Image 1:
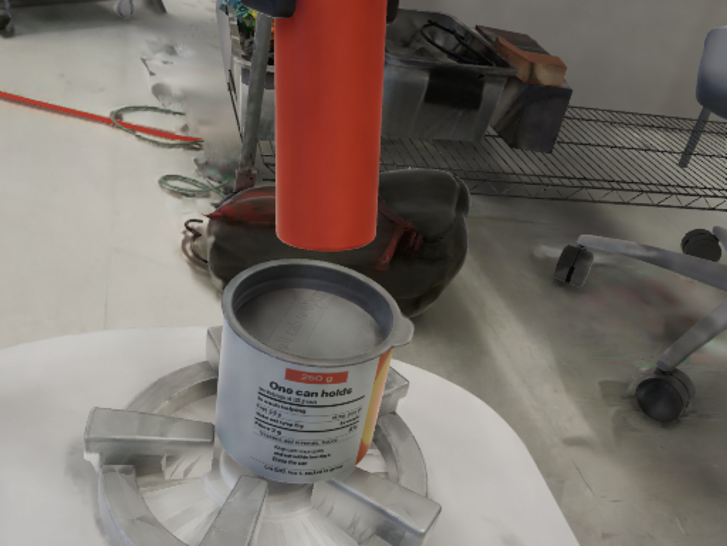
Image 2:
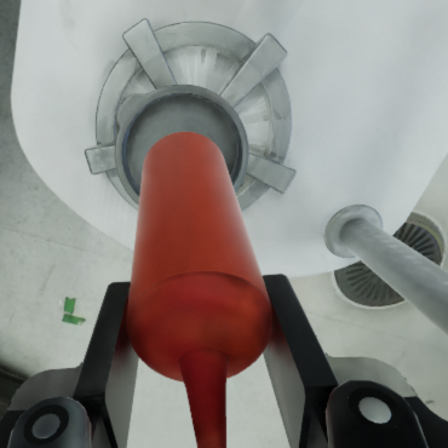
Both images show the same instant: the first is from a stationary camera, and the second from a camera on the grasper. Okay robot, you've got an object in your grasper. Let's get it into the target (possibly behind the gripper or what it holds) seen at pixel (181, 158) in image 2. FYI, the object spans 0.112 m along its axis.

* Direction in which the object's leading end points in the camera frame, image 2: [-0.02, -0.62, 0.78]
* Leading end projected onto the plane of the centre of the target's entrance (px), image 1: (313, 308)
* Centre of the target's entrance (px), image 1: (313, 307)
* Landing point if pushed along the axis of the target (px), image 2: (182, 157)
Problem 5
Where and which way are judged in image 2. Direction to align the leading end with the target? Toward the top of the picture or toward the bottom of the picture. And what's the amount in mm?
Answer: Down, 0.2 mm
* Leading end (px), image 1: (326, 236)
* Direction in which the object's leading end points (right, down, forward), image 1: [-0.04, 0.94, 0.35]
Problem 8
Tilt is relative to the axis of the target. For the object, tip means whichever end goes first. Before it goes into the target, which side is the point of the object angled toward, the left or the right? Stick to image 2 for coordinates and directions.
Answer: It's angled toward the left.
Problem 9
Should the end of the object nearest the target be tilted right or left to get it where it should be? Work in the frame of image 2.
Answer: right
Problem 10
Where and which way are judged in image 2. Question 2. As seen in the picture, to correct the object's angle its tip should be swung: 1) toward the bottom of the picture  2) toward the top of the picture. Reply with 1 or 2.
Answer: 1
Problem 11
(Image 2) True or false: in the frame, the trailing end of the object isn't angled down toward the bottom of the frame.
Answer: False
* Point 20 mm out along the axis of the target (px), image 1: (322, 261)
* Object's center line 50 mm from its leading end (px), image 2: (191, 242)
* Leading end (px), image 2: (183, 170)
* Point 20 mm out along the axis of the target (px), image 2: (182, 166)
